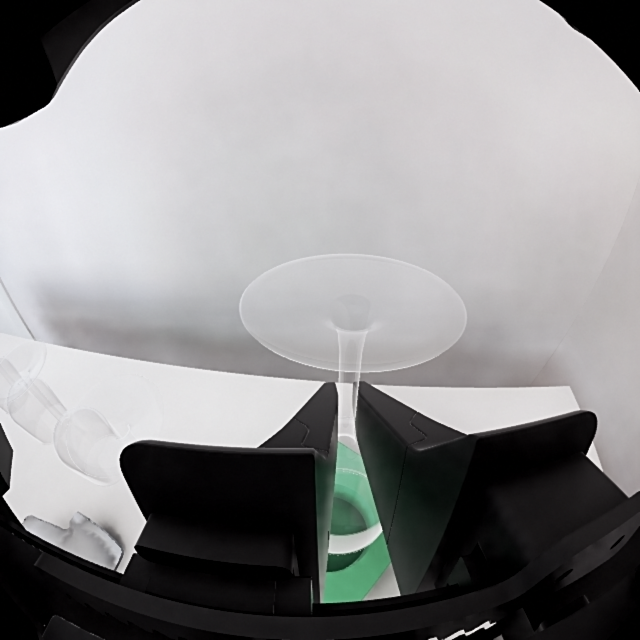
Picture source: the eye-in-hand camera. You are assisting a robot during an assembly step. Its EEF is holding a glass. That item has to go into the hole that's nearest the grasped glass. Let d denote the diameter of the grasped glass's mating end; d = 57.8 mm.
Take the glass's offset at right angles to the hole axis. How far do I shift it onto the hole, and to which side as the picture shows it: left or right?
5.9 mm to the left

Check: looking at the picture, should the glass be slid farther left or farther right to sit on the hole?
Farther left

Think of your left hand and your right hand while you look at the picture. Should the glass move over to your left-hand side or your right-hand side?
It should move over to the left-hand side.

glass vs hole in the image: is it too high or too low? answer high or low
high

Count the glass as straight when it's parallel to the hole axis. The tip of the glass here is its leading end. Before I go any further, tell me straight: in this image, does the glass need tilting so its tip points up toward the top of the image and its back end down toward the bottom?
Yes

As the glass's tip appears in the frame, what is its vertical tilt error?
Tip tilted down

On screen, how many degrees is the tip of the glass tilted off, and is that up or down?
9°, down
